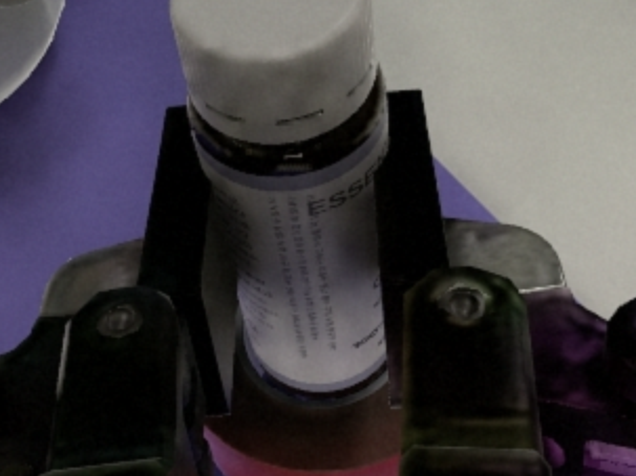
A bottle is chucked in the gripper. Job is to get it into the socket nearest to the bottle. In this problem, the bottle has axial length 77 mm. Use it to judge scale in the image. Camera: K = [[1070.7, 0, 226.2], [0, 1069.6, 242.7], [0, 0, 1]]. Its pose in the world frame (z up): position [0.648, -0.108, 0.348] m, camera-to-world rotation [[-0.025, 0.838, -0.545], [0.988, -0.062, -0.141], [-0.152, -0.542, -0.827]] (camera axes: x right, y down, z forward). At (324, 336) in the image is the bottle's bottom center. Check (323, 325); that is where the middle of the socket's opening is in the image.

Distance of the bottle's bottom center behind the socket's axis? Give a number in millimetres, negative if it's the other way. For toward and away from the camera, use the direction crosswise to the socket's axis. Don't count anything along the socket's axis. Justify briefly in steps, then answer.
Bottom at (324, 336), socket at (323, 325)
Gap along the axis ≈ 1.5 mm
Pushed straight in, it lands at (324, 341)
Its miss has a component of 15.7 px toward the viewer
Scale that way ≈ 5.36 px/mm
Offset = 15.7 / 5.36 = 2.9 mm
Answer: -2.9
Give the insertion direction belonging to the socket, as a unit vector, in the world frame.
[0.00, 0.00, -1.00]
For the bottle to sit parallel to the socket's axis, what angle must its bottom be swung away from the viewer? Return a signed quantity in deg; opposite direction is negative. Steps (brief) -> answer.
If it were straight, the bottle would be seen about 28° from end-on
It's seen about 29° from end-on
Its rear end leans 29 - 28 = 1° away from the viewer, so its bottom points toward the viewer
Answer: 1
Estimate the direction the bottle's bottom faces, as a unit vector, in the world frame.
[0.01, 0.00, -1.00]
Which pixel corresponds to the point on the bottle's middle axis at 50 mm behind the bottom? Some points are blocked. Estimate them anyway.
(293, 144)
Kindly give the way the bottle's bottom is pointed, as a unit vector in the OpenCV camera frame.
[0.15, 0.55, 0.82]
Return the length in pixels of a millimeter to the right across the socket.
6.1
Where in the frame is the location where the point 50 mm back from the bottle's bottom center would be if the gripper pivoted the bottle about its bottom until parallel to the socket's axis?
(293, 148)
